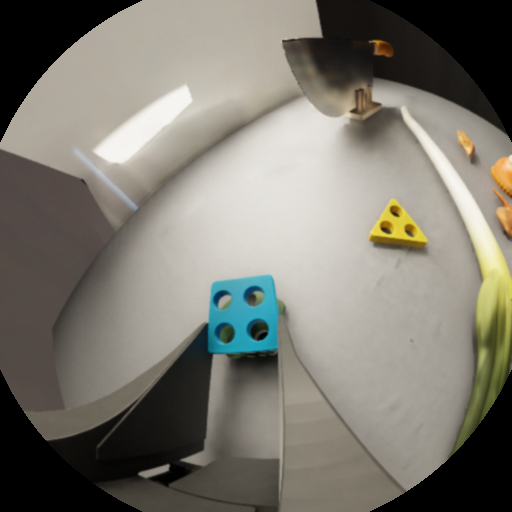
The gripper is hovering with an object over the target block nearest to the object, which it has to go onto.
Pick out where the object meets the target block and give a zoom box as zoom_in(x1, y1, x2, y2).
zoom_in(170, 210, 330, 370)
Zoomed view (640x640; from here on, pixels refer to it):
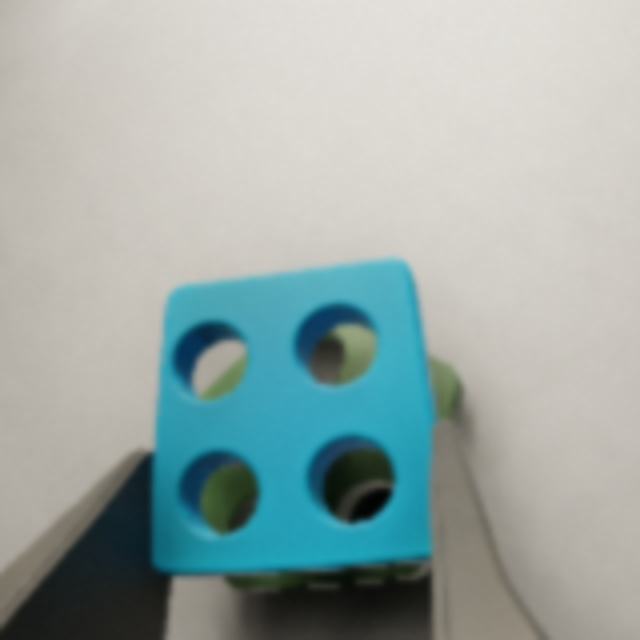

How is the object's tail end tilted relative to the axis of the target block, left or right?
Right

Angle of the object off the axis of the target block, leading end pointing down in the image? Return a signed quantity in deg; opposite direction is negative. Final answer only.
-1

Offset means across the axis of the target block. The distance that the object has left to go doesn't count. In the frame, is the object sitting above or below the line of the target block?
Above

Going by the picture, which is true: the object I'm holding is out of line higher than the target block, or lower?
higher

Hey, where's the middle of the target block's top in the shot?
(312, 449)

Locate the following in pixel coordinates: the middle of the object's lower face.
(299, 425)

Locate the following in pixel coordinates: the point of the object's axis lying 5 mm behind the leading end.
(290, 418)

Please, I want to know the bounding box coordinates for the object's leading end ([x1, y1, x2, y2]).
[170, 270, 457, 577]

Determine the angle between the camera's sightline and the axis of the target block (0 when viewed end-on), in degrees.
21°

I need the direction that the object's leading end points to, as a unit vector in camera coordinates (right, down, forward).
[0.21, 0.48, 0.85]

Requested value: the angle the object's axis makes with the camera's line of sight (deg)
19°

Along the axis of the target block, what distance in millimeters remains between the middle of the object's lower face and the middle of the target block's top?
11 mm

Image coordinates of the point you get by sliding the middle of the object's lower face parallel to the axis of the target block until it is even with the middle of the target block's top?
(321, 439)
